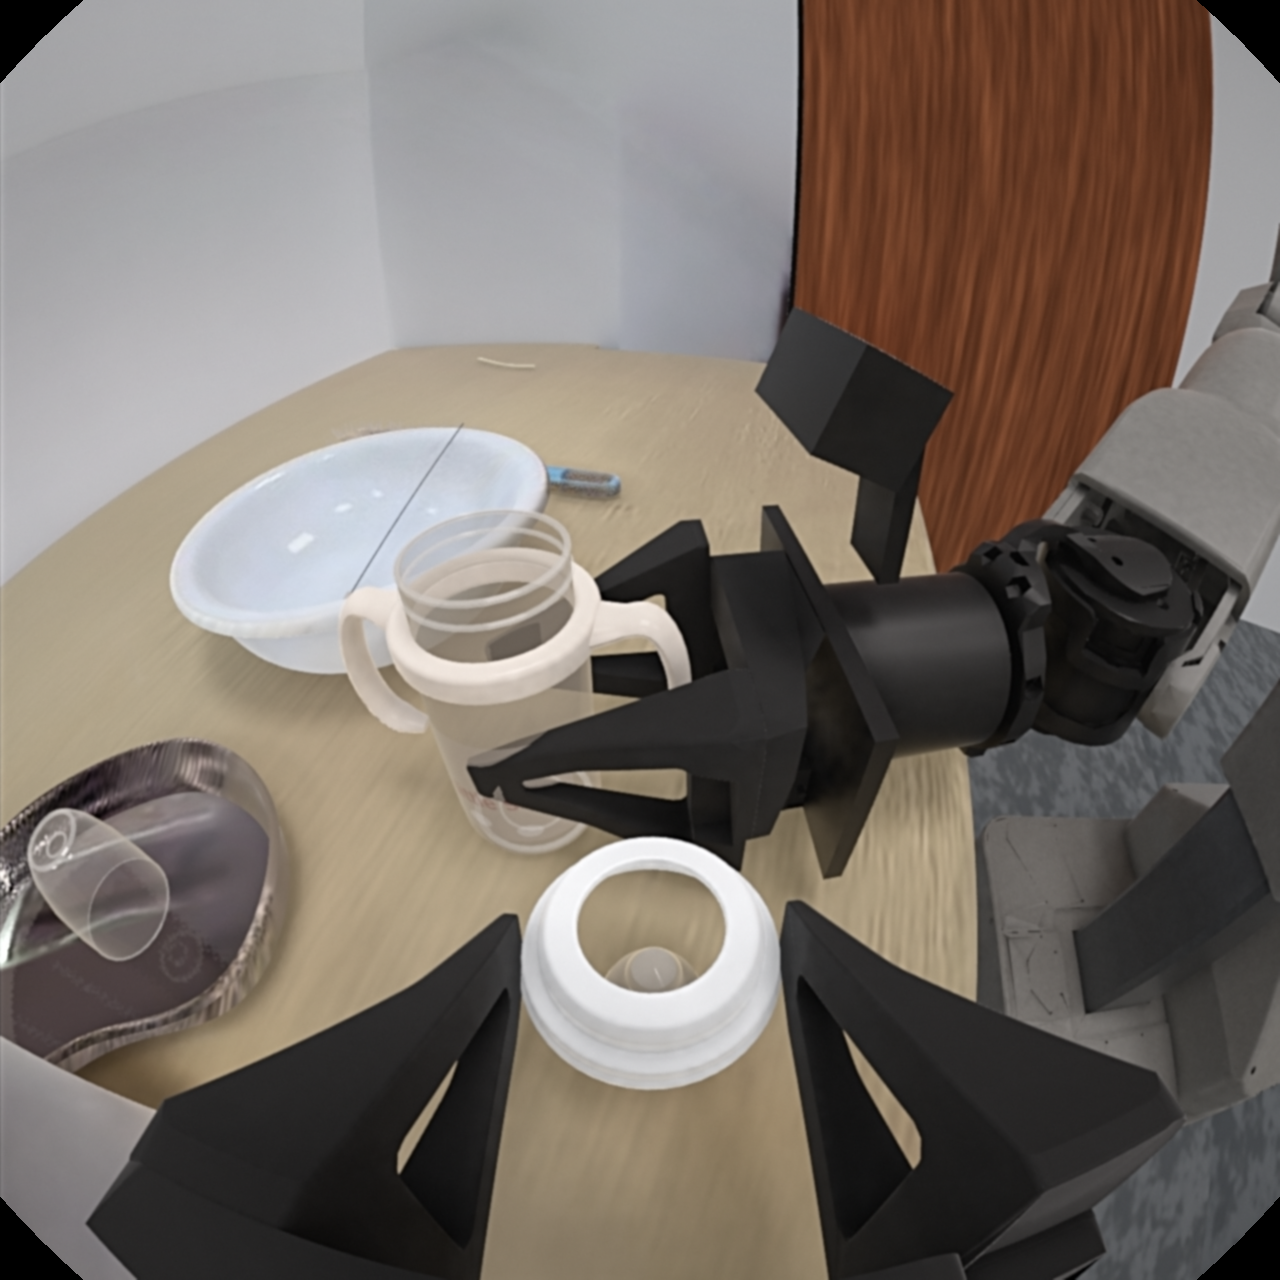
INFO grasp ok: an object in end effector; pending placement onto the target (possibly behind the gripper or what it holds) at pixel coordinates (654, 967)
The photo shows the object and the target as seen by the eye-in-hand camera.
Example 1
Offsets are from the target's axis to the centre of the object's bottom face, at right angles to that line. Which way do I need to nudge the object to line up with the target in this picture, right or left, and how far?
Right, 1 mm
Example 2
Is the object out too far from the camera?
No
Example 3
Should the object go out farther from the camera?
Yes
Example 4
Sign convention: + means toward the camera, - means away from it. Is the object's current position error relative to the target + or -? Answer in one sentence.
The error is +.
